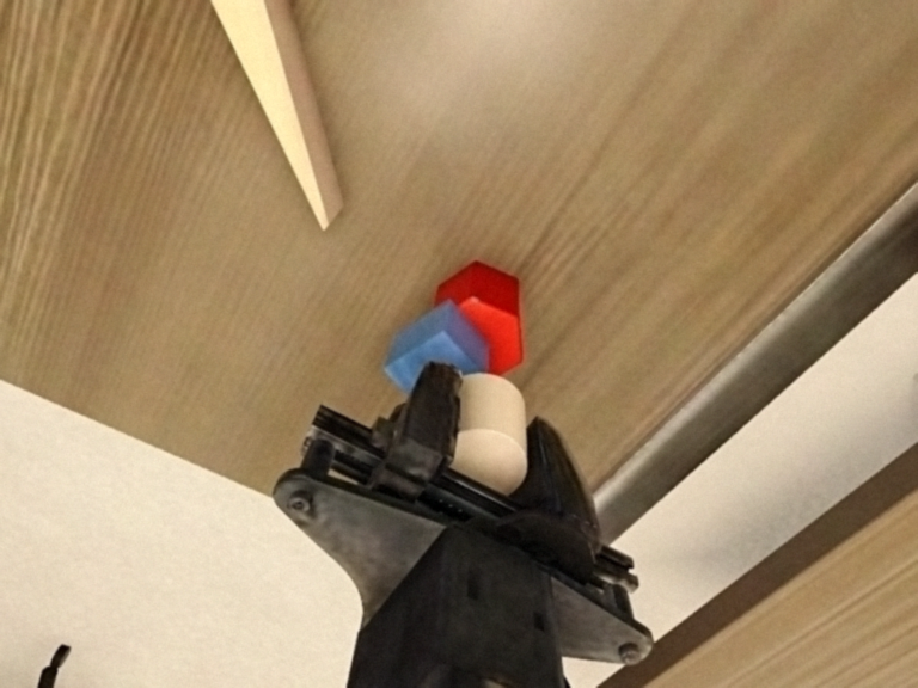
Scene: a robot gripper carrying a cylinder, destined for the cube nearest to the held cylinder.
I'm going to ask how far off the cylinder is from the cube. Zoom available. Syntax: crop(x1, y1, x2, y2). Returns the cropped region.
crop(280, 220, 610, 550)
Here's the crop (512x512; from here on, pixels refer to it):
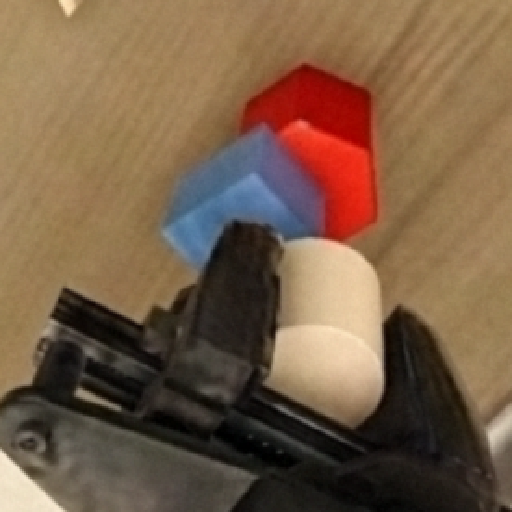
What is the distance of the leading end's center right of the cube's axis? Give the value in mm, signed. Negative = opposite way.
17.8
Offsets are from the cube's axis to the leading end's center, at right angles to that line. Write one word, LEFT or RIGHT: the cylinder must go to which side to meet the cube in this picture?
LEFT
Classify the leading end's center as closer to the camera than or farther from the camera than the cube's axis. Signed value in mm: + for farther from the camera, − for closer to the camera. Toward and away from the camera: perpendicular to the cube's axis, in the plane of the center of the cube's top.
-8.0
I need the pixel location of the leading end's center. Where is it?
(311, 293)
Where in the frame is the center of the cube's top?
(241, 242)
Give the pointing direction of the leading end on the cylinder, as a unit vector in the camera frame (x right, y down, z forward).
[0.07, -0.51, 0.86]
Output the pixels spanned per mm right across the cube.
4.0
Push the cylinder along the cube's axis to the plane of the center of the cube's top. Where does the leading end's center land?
(316, 224)
